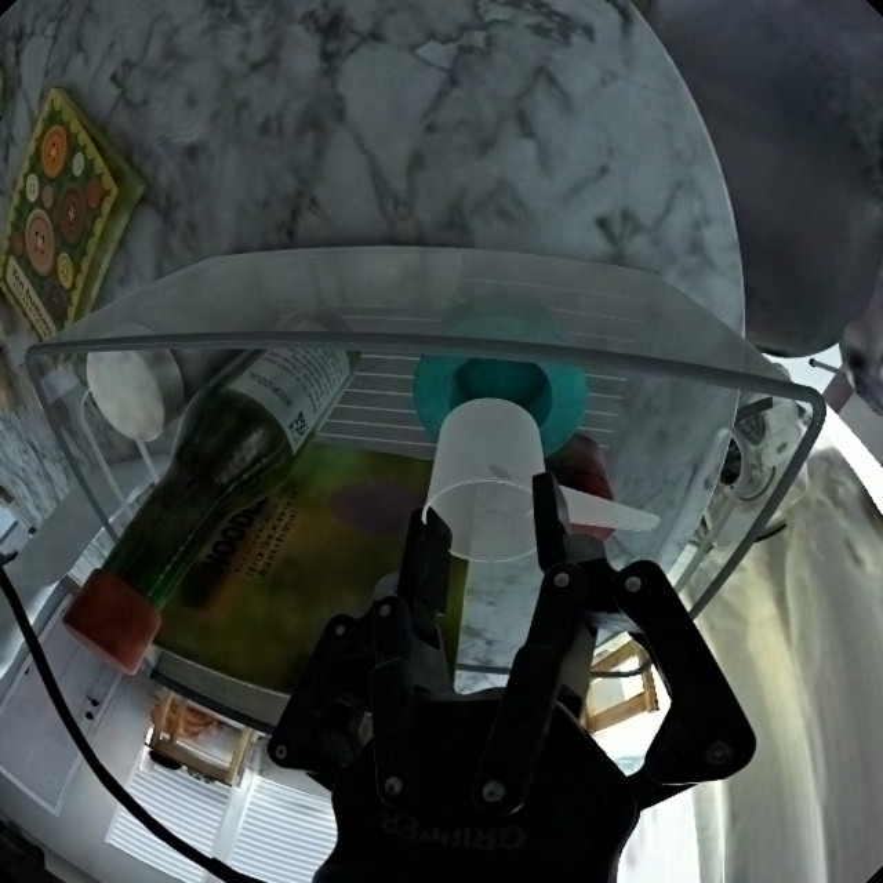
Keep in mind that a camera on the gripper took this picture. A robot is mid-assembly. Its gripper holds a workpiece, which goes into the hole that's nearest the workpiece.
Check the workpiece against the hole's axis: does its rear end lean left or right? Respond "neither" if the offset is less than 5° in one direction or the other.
neither
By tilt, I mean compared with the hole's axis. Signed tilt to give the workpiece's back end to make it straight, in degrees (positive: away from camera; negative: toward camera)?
-4°
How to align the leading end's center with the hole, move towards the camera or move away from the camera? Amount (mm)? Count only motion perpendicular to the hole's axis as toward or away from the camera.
towards, 13.2 mm
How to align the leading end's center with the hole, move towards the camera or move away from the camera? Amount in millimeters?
towards, 13.2 mm
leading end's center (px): [489, 438]
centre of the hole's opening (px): [499, 399]
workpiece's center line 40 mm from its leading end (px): [487, 507]
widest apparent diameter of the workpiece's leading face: 99 px
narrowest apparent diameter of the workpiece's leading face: 77 px
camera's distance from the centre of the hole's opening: 18.8 cm
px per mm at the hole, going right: 2.2
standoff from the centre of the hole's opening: 11.5 mm
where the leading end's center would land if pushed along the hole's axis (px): [491, 423]
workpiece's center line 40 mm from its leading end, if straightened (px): [484, 501]
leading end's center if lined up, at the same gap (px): [499, 413]
